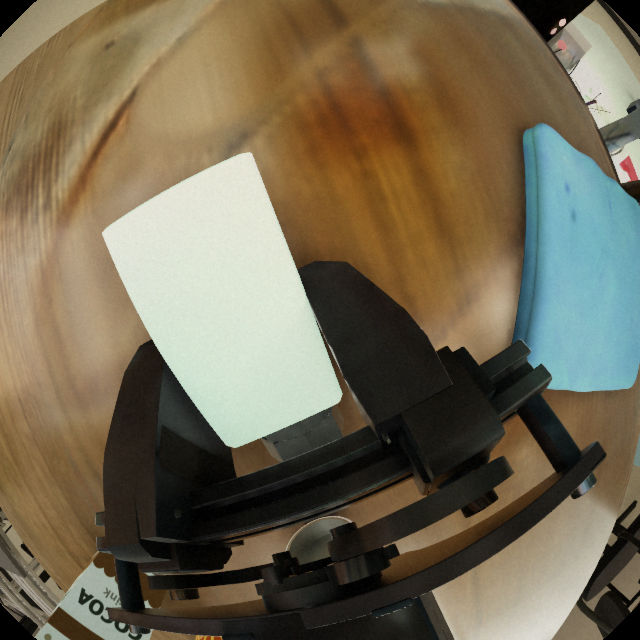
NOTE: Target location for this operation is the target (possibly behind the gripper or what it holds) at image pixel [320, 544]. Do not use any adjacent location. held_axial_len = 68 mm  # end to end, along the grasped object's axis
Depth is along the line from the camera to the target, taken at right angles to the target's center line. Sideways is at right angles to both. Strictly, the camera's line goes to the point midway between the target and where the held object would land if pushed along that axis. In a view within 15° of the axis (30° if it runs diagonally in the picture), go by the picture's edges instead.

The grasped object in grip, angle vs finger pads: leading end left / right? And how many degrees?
0°

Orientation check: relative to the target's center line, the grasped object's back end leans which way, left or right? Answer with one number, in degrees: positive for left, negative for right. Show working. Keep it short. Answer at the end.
Leading end at (308, 438)
50 mm back along its center line: (221, 266)
If it were straight, that would be at (222, 266)
The difference has a component of 0.9 px left
At about 4.06 px/mm, that's 0.9 / 4.06 = 0.2 mm
Its back end leans asin(0.2 / 50) = 0° that way
Final answer: 0

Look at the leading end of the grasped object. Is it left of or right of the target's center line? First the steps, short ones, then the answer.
Leading end at (308, 438), target at (320, 544)
Gap along the axis ≈ 40.1 mm
Pushed straight in, it lands at (359, 524)
Its miss has a component of 43.4 px right
Scale that way ≈ 2.95 px/mm
Offset = 43.4 / 2.95 = 14.7 mm
Final answer: right
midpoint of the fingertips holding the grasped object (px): (250, 328)
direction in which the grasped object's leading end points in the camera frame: [0.41, 0.90, 0.15]
